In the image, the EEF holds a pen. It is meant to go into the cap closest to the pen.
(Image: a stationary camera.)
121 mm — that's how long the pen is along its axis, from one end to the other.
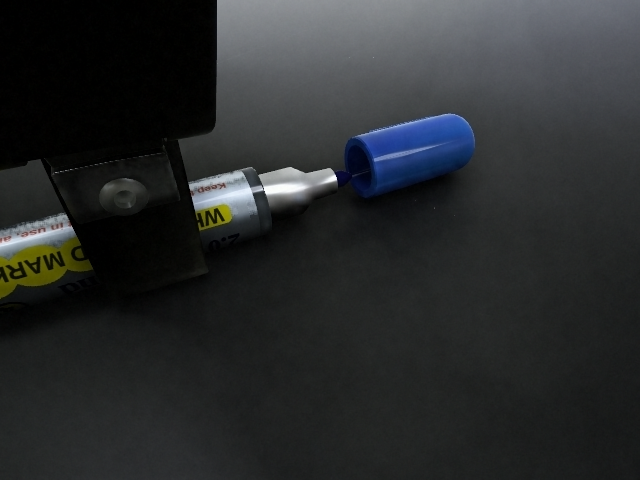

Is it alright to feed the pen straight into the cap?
Yes. It's lined up and straight, so push it straight in.
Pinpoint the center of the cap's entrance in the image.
x=359, y=168
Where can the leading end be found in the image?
x=351, y=175
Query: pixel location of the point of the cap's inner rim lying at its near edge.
x=370, y=165
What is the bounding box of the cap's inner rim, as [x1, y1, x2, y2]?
[347, 145, 371, 191]
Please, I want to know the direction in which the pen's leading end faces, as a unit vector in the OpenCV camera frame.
[0.90, -0.29, 0.32]
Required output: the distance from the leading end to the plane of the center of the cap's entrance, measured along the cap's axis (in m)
0.002 m
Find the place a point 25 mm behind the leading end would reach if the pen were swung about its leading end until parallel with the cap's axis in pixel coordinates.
x=268, y=199
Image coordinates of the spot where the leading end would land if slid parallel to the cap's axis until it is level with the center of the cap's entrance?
x=357, y=173
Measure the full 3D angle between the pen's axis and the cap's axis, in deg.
1°
